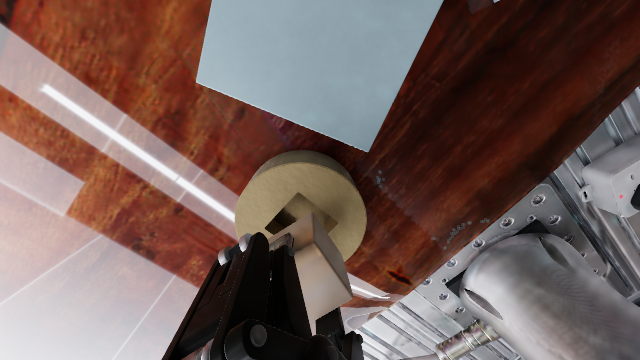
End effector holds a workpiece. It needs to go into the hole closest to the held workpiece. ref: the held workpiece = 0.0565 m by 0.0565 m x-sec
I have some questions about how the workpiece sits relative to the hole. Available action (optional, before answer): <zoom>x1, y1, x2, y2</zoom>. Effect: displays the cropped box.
<zoom>230, 160, 400, 330</zoom>
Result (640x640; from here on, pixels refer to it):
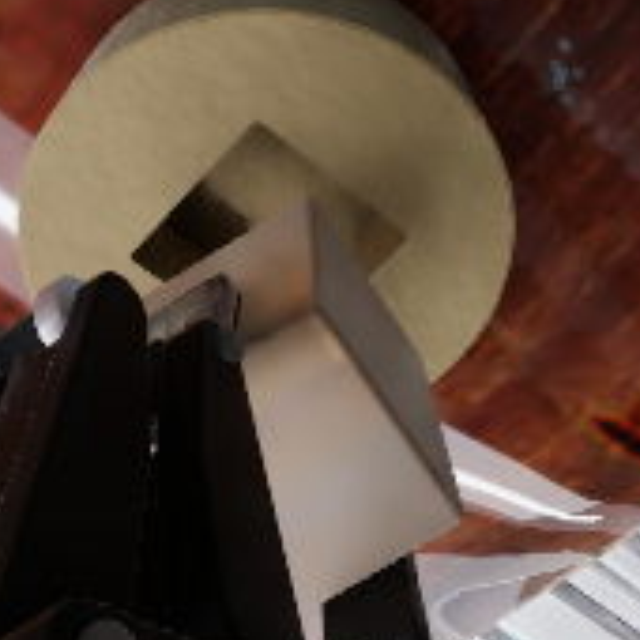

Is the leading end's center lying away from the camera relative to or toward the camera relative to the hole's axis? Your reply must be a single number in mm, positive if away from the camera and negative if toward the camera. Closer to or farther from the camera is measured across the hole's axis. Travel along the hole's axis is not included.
8.8

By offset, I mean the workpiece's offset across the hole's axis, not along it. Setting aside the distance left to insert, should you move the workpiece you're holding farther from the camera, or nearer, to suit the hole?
Nearer

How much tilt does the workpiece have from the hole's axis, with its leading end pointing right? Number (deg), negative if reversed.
0

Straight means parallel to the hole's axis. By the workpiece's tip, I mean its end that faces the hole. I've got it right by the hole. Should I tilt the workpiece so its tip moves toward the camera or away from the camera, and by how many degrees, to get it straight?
Tip toward the camera, 9°

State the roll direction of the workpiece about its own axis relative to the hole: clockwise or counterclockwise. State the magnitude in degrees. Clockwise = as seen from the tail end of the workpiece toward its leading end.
Clockwise, 17 degrees

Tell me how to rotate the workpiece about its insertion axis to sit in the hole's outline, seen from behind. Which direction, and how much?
Counterclockwise, 17 degrees

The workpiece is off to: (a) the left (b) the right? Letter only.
b

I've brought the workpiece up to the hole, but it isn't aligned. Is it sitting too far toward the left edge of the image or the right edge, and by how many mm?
The right edge, 3.2 mm

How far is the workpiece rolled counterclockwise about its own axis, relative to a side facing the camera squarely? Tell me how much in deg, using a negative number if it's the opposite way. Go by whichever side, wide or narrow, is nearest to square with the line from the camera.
34
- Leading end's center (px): [277, 332]
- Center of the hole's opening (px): [269, 247]
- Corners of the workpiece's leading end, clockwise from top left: [125, 305], [310, 191], [423, 359], [246, 463]
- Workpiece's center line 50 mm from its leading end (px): [273, 459]
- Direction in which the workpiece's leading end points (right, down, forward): [-0.06, -0.22, 0.97]
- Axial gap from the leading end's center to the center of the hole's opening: 26.4 mm
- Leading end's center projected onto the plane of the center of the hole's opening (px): [279, 273]
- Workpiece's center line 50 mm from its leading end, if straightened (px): [271, 490]
